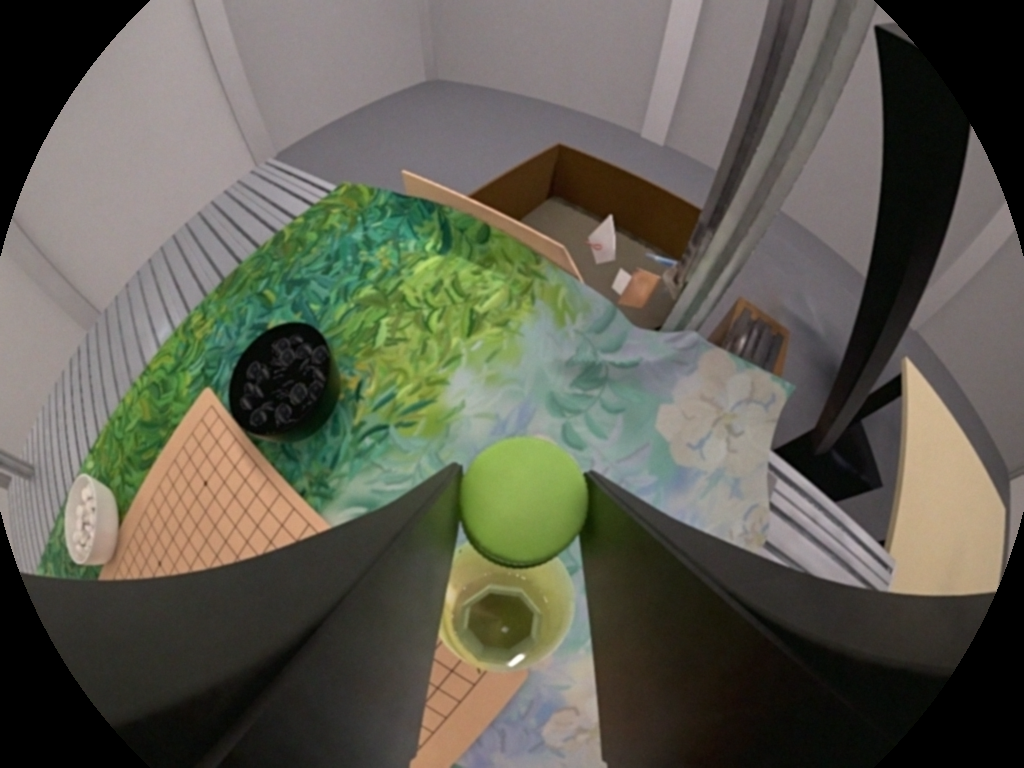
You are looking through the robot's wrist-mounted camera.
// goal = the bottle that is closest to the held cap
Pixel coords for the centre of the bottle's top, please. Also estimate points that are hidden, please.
x=500, y=627
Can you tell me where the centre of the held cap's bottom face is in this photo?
x=519, y=509
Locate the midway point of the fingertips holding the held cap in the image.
x=518, y=478
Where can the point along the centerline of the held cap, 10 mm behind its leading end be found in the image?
x=522, y=504
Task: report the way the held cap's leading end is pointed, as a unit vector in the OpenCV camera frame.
[-0.04, 0.45, 0.89]
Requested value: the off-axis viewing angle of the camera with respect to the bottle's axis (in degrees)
12
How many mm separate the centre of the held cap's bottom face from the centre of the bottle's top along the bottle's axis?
Hard to tell when looking along the axis: about 11 to 24 mm. A side view would help.
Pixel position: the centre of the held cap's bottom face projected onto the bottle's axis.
x=499, y=640
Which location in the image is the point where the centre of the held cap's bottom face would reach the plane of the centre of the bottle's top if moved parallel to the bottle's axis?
x=517, y=514
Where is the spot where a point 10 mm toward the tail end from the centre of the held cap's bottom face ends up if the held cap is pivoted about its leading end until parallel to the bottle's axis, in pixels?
x=521, y=504
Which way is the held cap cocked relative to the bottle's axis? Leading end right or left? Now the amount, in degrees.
1 deg left
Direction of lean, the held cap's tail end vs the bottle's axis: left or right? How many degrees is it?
1 deg right
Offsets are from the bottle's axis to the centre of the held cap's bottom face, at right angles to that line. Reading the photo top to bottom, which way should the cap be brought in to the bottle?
Toward the bottom
